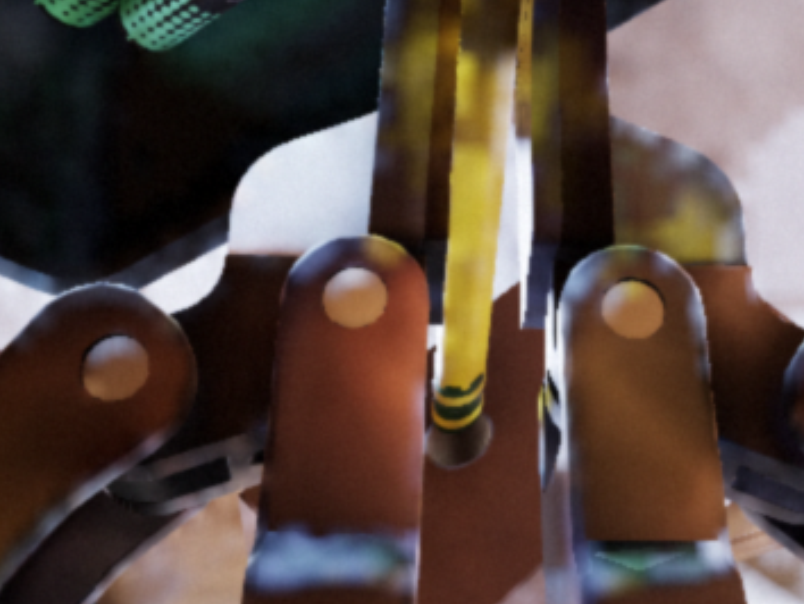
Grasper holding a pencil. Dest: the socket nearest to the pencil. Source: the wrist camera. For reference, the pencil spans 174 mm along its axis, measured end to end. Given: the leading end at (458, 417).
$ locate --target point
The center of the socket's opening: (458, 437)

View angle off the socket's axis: 31 degrees
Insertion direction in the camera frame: [-0.06, 0.69, 0.72]
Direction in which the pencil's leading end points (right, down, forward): [-0.06, 0.66, 0.75]
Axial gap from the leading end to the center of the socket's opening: 2.6 mm
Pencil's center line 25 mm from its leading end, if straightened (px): (464, 320)
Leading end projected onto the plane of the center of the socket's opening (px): (457, 426)
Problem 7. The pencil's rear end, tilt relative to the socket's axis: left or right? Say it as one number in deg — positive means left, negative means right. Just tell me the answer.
0
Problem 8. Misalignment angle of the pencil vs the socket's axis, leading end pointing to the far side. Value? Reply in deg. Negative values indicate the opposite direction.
3
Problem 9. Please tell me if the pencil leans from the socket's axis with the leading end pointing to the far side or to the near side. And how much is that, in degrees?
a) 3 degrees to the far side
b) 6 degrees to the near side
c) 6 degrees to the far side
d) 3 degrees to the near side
a
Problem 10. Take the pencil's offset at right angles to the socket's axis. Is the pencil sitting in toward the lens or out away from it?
out
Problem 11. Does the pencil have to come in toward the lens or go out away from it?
in
